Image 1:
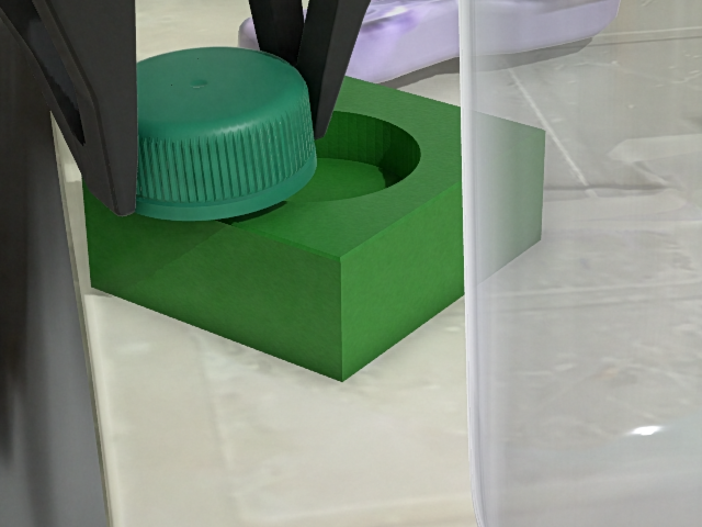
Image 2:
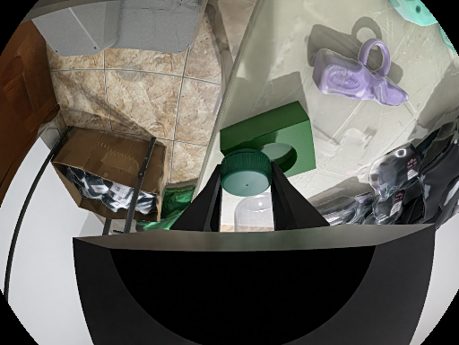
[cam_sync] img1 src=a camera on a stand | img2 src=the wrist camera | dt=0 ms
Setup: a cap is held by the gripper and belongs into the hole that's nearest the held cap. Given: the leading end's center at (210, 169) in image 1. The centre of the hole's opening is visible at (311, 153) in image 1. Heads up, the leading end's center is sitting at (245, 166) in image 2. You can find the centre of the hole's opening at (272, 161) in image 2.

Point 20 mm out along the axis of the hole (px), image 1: (309, 63)
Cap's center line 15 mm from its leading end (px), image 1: (202, 102)
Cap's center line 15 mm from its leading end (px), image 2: (246, 180)
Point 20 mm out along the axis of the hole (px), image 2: (277, 180)
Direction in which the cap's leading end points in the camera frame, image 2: [0.02, -0.79, 0.61]
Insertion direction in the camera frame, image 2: [-0.05, -0.79, 0.61]
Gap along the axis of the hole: 2.6 mm
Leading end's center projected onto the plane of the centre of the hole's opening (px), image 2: (245, 164)
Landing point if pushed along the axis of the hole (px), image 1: (210, 181)

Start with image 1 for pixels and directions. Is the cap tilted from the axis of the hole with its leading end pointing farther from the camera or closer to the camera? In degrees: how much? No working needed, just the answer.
Farther, 1°

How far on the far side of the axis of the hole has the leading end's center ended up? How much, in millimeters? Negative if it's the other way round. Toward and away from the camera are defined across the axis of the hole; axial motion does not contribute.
-11.9

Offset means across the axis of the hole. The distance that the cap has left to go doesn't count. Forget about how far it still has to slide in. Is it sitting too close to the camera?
Yes

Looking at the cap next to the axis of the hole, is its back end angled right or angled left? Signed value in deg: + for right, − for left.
-3

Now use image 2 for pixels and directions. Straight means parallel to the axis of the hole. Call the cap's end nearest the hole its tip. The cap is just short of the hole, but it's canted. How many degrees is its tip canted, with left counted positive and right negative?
-4°
